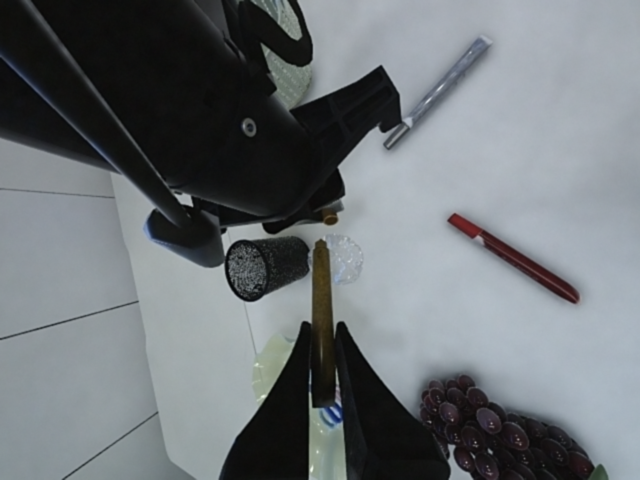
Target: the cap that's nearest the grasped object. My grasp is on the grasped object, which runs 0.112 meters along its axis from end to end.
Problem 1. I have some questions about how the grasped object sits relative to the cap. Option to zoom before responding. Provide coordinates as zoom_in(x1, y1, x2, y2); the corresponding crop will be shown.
zoom_in(270, 190, 370, 290)
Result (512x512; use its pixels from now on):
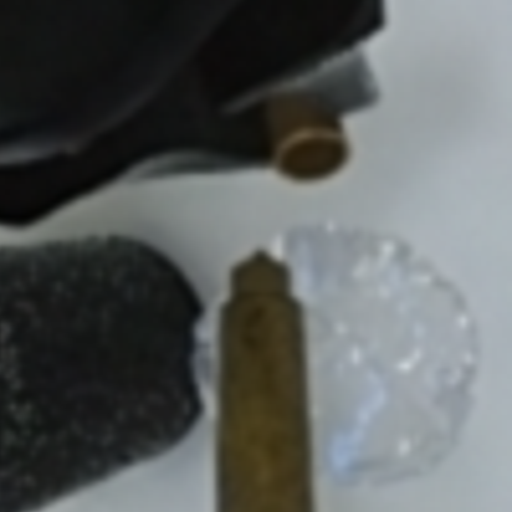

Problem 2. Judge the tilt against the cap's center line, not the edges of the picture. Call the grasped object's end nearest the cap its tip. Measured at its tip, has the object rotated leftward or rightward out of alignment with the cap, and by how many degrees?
Rightward, 7°

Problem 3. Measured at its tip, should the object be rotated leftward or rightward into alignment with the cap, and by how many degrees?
Leftward, 7°

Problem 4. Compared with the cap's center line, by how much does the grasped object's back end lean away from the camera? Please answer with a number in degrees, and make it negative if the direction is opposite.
-4

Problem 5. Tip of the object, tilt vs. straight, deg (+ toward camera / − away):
-4°

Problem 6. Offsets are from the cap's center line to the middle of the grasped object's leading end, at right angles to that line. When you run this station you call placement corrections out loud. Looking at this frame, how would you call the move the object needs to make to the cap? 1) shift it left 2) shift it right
2

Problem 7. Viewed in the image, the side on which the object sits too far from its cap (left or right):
Left
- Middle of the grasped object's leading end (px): (260, 250)
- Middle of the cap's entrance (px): (312, 158)
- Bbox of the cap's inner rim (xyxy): [280, 135, 344, 179]
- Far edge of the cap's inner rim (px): (315, 178)
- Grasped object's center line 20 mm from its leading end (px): (262, 350)
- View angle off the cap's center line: 51 deg
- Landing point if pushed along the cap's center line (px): (247, 173)
